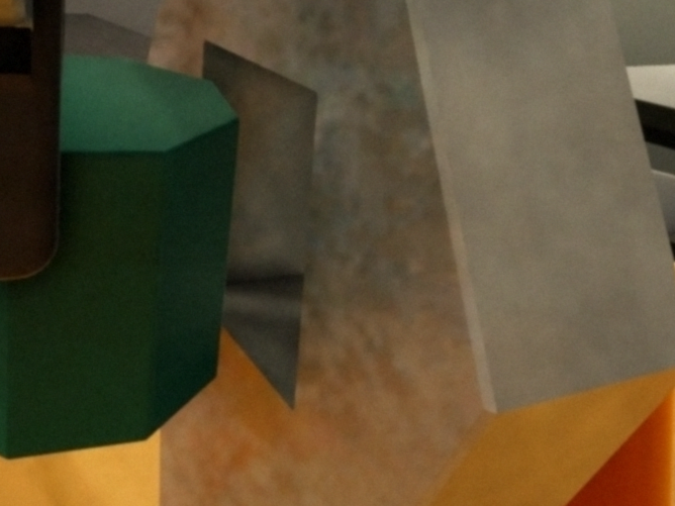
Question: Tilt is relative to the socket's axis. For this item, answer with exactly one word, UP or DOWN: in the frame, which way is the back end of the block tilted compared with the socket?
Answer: UP
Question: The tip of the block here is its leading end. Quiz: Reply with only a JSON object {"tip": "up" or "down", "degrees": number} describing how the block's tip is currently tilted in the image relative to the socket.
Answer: {"tip": "down", "degrees": 2}
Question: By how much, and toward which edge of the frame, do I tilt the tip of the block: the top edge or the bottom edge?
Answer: 2° toward the top edge
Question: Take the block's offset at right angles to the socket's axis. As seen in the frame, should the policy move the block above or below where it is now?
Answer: Above
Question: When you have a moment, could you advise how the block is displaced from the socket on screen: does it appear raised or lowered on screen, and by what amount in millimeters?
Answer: Lowered, 2.6 mm
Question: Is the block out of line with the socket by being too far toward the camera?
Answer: No
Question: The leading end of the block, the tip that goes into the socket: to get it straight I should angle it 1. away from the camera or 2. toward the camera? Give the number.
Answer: 1
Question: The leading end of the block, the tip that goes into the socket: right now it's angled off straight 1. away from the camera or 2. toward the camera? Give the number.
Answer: 2
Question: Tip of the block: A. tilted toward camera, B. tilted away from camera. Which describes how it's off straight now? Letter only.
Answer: A
